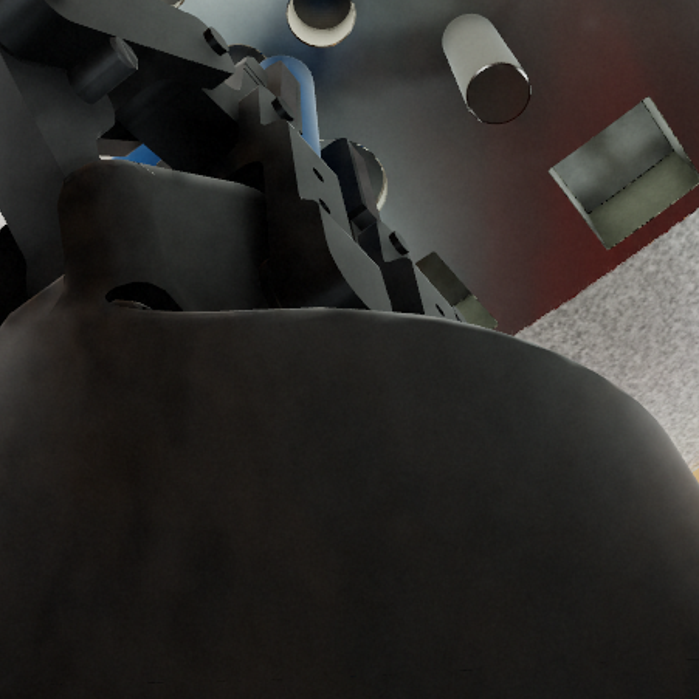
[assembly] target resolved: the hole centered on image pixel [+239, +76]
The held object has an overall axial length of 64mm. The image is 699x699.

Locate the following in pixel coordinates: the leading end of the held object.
(281, 84)
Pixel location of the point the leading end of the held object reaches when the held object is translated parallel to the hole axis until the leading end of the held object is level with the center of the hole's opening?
(282, 83)
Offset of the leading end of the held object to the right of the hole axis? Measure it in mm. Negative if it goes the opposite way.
12.2
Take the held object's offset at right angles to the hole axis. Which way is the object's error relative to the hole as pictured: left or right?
Right
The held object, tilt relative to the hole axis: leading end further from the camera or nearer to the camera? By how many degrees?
2° further
